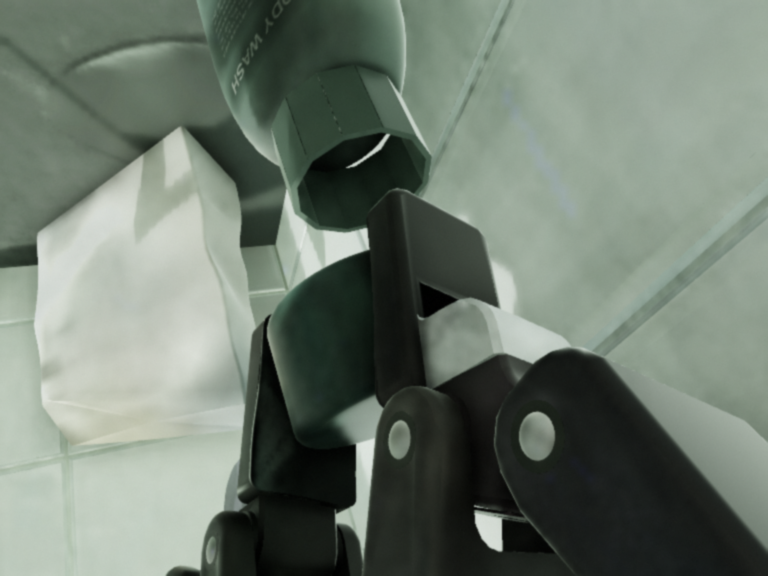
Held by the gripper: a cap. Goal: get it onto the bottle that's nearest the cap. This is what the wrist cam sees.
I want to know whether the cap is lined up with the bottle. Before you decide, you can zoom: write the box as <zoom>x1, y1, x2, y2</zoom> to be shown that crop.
<zoom>70, 40, 470, 440</zoom>
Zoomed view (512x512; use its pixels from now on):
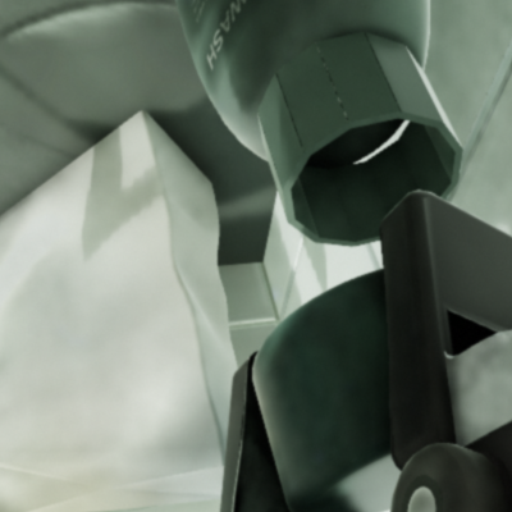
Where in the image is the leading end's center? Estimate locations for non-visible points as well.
(368, 326)
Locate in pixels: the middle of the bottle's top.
(374, 186)
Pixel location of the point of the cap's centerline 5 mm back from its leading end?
(379, 355)
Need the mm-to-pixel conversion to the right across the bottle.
5.7
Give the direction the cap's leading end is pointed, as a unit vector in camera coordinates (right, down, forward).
[-0.33, -0.86, 0.40]
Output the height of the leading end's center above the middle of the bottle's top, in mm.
29 mm
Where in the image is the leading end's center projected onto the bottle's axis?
(428, 319)
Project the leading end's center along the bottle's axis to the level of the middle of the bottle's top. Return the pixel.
(319, 188)
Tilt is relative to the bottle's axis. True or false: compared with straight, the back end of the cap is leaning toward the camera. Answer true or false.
false
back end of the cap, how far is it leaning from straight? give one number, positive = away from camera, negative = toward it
+6°
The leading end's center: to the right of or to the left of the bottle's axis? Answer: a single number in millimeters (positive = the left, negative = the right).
+9
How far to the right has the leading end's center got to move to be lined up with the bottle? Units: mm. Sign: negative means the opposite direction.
+9
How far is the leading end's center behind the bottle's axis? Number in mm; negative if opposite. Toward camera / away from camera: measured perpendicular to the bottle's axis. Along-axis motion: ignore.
-5
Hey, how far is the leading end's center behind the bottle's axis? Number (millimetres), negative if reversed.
-5
